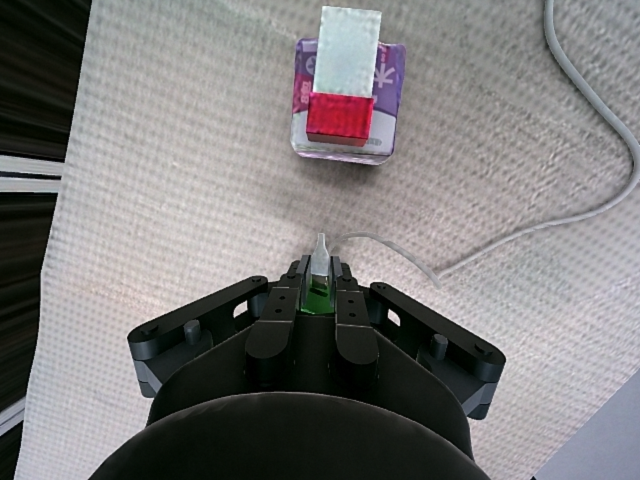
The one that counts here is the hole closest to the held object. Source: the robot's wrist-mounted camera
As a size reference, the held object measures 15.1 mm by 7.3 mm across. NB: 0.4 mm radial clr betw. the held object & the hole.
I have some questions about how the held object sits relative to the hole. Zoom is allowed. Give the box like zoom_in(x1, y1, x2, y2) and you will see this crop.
zoom_in(280, 200, 390, 310)
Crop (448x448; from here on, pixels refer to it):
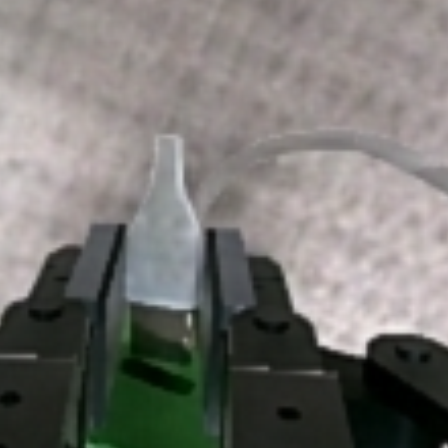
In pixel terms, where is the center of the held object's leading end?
(161, 357)
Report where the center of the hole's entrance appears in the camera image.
(155, 375)
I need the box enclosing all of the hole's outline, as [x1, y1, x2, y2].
[116, 357, 194, 395]
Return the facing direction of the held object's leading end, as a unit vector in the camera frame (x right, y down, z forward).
[-0.03, 0.98, 0.20]
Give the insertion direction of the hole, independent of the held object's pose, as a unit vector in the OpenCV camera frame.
[-0.27, 0.94, 0.22]
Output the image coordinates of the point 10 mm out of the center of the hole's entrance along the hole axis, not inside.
(169, 331)
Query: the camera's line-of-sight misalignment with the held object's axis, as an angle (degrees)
65°
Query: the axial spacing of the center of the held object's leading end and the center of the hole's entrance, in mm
5 mm
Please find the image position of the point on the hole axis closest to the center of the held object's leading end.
(162, 353)
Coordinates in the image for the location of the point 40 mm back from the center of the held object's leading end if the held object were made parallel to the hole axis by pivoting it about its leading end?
(219, 166)
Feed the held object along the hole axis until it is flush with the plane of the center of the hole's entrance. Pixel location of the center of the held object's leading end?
(155, 380)
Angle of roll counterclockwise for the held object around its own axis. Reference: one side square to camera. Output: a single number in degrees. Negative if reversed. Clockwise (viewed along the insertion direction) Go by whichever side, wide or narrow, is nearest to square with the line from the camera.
-19
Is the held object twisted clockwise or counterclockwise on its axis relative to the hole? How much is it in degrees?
Clockwise, 5°
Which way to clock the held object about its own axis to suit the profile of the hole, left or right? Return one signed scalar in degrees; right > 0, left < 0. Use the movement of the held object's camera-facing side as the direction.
+5
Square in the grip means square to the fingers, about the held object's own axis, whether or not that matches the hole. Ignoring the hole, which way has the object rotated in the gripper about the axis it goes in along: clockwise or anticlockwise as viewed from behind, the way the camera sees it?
clockwise
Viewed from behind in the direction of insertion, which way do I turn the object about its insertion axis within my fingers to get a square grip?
Anticlockwise
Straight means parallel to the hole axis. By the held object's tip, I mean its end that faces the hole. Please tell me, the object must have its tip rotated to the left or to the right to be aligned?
To the left.
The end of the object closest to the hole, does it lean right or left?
It leans right.
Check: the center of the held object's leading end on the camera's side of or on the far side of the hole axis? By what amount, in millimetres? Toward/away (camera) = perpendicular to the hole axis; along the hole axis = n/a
Camera's side, 2 mm
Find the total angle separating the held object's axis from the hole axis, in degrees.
14°
